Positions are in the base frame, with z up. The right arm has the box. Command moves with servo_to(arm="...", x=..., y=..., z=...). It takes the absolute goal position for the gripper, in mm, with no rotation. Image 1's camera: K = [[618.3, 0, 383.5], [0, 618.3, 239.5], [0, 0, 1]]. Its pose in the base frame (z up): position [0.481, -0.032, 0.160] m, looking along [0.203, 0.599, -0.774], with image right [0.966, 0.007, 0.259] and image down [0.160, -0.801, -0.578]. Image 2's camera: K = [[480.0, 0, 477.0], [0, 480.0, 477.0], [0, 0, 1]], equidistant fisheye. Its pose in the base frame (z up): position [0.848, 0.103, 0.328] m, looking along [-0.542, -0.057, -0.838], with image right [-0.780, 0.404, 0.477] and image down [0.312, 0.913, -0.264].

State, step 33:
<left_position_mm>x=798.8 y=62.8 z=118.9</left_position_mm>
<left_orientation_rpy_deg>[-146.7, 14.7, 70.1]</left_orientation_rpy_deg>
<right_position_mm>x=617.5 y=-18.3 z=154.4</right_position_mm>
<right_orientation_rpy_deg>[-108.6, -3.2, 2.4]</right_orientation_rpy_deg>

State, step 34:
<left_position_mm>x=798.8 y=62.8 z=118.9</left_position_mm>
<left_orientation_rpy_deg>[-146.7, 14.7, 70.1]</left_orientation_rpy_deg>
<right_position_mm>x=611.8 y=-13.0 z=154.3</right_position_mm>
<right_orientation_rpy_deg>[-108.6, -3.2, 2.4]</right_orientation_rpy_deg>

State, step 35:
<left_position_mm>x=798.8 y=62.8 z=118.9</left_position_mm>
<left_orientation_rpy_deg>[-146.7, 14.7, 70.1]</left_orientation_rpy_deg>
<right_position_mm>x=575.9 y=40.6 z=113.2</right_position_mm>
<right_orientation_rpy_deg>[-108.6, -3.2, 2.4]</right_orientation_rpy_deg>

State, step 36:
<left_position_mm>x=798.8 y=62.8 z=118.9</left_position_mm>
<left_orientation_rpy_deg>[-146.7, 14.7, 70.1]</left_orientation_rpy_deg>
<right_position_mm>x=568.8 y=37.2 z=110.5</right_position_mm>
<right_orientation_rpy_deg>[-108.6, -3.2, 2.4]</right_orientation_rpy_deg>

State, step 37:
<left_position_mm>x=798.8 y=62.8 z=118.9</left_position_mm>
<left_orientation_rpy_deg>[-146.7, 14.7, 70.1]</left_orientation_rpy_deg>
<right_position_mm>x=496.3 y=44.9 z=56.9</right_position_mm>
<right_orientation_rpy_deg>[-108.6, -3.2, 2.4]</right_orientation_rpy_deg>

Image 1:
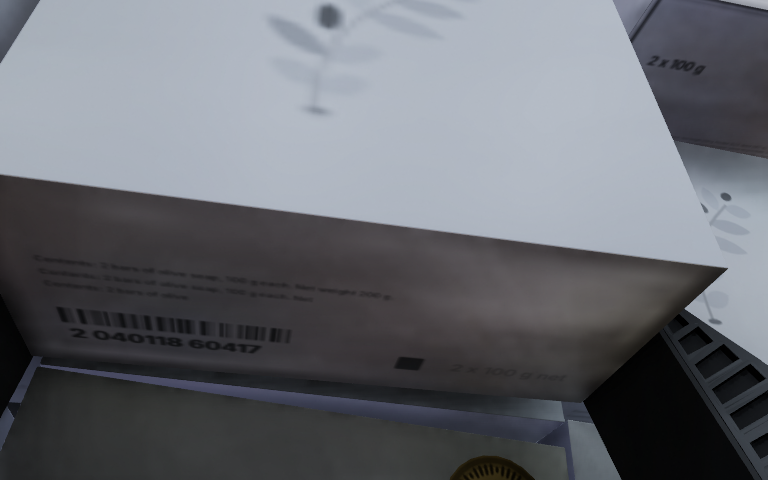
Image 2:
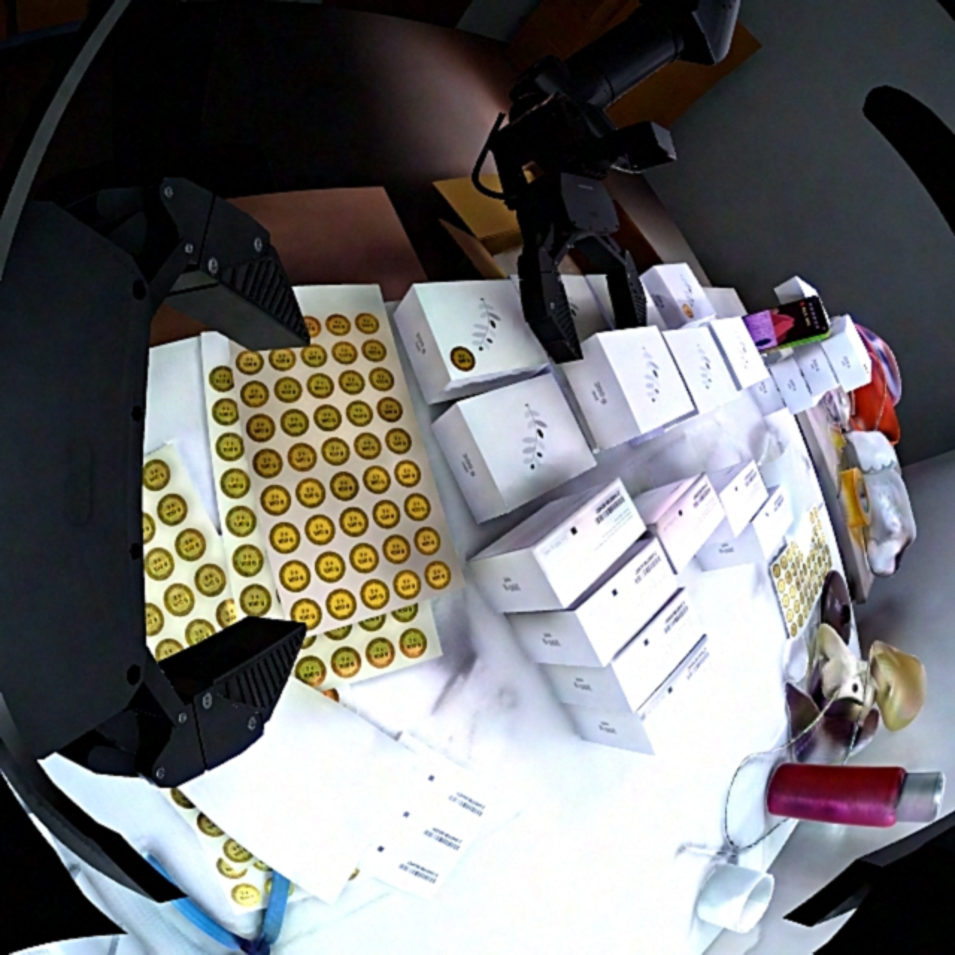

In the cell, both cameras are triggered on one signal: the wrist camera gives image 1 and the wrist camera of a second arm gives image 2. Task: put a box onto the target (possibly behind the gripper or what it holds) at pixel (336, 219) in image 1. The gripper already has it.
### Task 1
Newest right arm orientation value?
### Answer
[-108.6, -3.2, 2.4]

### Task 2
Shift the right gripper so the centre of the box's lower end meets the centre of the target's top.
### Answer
servo_to(arm="right", x=497.4, y=44.7, z=52.3)
